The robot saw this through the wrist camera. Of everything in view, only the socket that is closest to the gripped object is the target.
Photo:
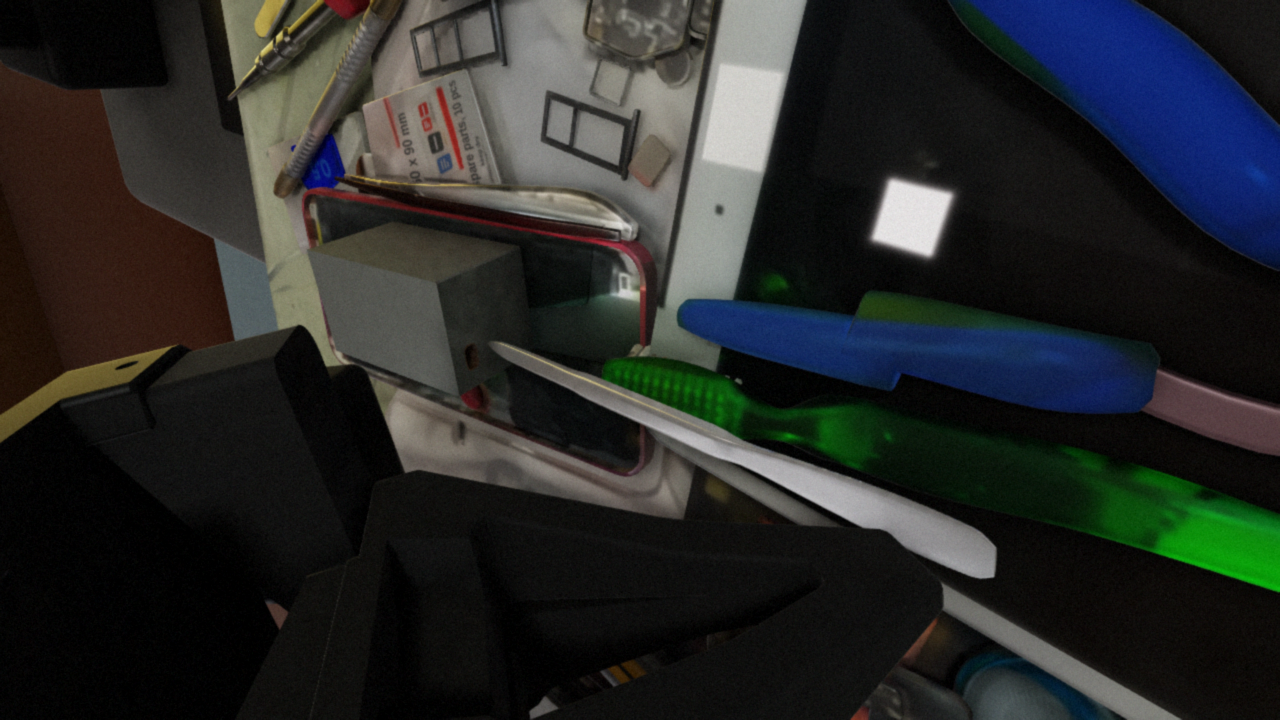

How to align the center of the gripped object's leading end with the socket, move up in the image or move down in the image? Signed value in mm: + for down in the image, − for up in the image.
5.3
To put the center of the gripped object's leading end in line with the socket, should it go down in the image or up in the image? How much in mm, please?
Down, 5.3 mm
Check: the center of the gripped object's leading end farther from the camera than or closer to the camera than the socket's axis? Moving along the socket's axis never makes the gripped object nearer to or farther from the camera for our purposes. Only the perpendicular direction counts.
Farther
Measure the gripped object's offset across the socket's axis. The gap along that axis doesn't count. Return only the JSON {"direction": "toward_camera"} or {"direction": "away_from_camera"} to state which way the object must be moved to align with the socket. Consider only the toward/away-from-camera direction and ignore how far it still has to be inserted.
{"direction": "toward_camera"}
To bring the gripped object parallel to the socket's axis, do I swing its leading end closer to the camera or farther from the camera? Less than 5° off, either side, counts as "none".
Closer
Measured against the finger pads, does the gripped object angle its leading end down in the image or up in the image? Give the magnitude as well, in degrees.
Up, 1°
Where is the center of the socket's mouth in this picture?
(471, 356)
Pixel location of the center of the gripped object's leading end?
(488, 343)
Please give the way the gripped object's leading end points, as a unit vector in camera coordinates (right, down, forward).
[-0.62, -0.21, 0.75]
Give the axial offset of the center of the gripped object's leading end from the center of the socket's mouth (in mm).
1.0 mm
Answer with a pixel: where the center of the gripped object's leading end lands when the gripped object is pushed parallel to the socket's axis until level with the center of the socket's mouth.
(486, 342)
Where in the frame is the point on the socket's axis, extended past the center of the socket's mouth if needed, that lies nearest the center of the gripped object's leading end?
(474, 357)
